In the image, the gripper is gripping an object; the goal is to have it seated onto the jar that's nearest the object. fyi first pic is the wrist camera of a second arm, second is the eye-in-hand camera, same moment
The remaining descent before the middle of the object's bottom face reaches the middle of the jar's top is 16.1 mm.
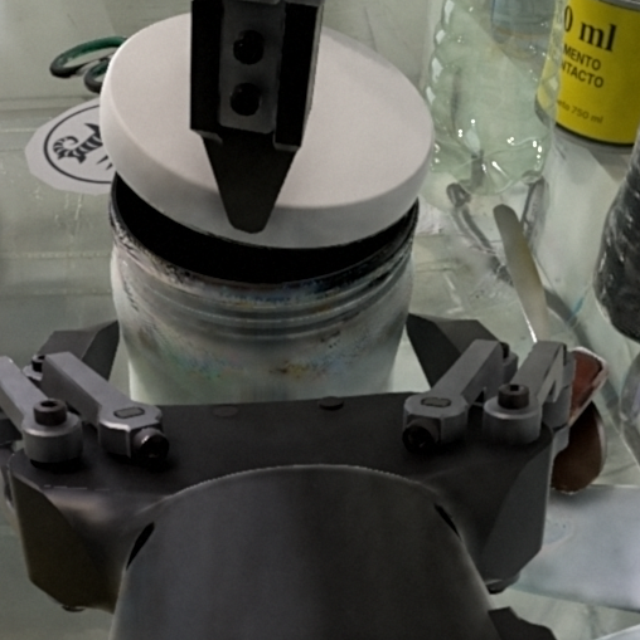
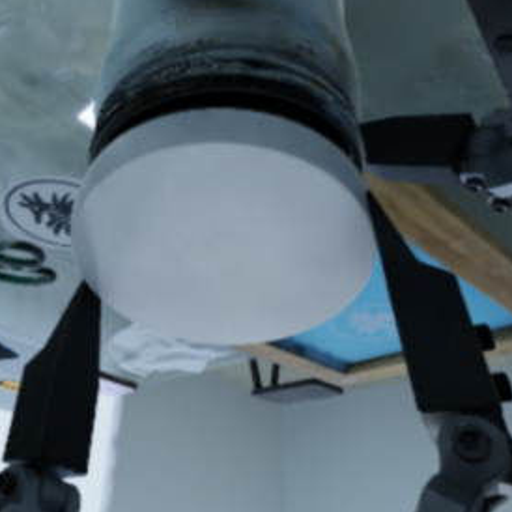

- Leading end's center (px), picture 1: [265, 129]
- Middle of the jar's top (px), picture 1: [263, 179]
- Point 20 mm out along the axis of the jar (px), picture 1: [263, 117]
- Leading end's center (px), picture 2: [218, 234]
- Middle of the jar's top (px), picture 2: [221, 192]
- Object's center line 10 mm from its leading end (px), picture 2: [217, 258]
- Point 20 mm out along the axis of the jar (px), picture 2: [220, 245]
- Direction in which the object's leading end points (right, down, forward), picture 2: [0.12, -0.73, 0.68]
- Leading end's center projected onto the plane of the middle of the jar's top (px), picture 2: [219, 192]
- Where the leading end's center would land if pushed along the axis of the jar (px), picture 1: [265, 178]

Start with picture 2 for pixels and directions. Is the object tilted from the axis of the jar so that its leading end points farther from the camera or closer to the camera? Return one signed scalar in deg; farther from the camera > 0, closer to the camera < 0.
11

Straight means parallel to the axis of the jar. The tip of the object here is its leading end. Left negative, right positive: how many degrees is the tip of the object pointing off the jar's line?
2°

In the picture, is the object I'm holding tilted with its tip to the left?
No

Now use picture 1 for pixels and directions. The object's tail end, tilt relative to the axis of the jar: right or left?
Right

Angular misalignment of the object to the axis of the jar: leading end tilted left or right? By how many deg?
10° left
